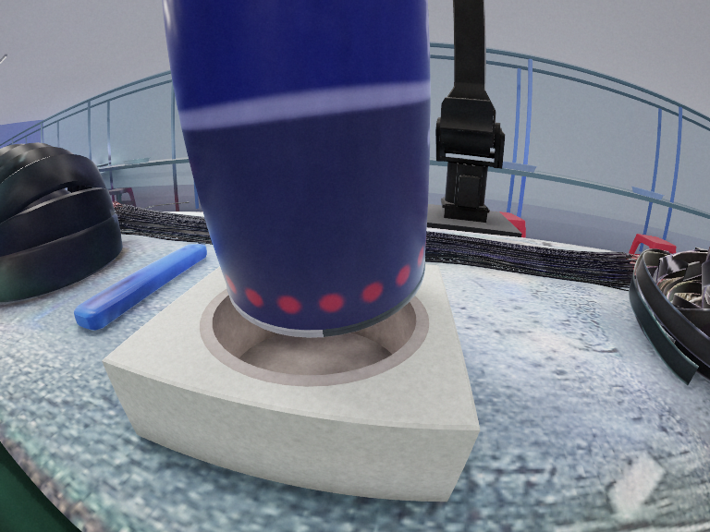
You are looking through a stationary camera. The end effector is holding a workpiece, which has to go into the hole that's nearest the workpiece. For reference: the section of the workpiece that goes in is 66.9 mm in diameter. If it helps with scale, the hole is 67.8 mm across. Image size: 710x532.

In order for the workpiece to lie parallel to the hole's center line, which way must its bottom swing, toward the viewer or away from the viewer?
toward
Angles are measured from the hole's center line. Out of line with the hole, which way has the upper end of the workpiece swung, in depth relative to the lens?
Toward the lens
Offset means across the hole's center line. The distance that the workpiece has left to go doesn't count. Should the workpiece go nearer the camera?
Yes
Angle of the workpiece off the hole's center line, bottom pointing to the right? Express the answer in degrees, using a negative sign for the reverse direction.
7
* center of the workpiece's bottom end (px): (324, 265)
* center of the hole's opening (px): (313, 309)
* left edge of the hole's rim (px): (215, 309)
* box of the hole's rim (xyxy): [212, 271, 416, 375]
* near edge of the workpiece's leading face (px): (331, 338)
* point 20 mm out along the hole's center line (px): (312, 252)
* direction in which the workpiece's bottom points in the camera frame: [0.06, 0.82, 0.57]
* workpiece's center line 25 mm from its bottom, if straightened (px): (325, 191)
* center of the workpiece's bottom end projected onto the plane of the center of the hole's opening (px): (324, 299)
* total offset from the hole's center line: 8.3 mm
